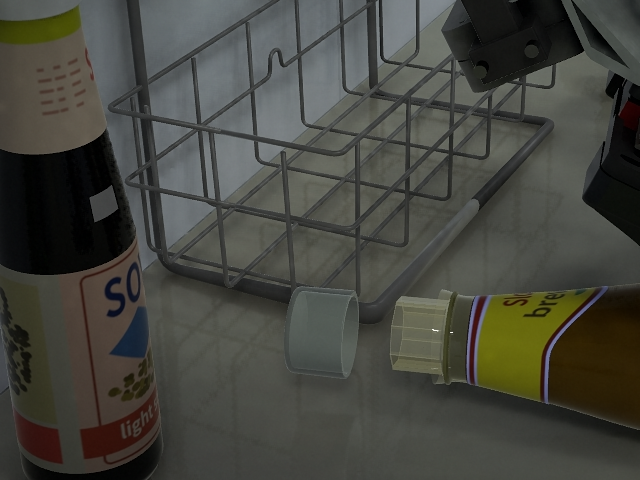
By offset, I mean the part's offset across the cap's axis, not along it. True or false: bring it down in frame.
True
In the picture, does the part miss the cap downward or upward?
It misses upward in the picture.
